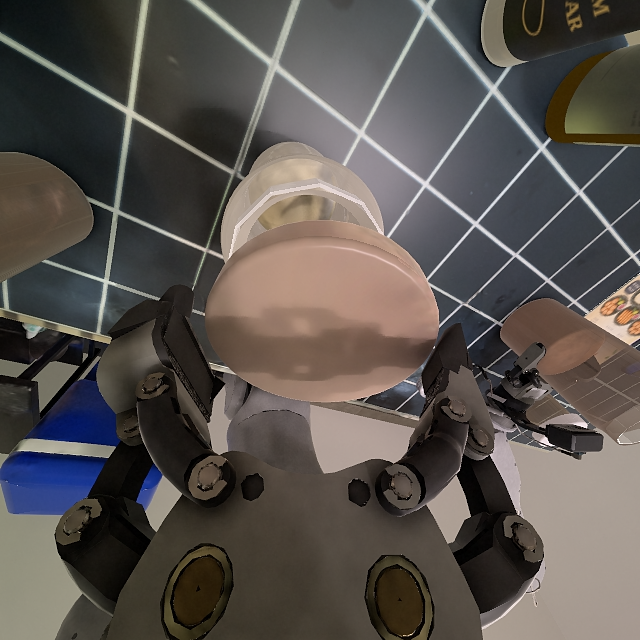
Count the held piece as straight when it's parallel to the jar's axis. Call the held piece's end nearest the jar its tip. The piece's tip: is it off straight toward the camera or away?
Toward, by 5°.
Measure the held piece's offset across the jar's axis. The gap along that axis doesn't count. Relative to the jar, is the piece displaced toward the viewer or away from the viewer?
Away from the viewer
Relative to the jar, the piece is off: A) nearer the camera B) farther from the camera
B
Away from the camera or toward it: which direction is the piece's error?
Away from the camera.
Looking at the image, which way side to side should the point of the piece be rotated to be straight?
Left
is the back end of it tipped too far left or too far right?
left
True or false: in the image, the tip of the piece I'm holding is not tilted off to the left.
True
